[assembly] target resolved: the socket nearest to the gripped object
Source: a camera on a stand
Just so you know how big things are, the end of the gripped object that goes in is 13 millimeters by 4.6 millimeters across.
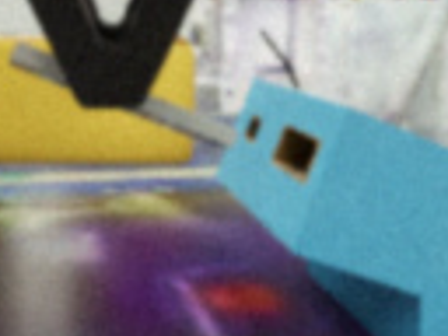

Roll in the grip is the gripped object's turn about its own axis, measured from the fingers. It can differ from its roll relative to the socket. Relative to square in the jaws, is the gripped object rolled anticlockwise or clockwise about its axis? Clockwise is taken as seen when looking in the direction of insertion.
anticlockwise
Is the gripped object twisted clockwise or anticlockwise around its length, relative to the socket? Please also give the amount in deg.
Hard to tell from this view: probably between 5° anticlockwise and 36° anticlockwise. A closer look or another angle would help.
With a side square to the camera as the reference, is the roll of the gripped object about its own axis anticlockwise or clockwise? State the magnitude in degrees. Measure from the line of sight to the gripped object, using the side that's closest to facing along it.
Unclear from this view: somewhere between 20° clockwise and 11° anticlockwise. I'd look again from closer, or from another side.
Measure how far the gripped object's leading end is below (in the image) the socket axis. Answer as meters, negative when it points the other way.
0.0029
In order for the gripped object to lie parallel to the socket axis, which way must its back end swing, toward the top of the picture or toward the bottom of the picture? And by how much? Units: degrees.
1° down
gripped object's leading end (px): (225, 138)
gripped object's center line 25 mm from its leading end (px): (133, 101)
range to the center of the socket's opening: 14.6 cm
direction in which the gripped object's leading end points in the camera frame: [0.90, 0.39, 0.20]
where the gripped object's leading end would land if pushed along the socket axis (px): (287, 162)
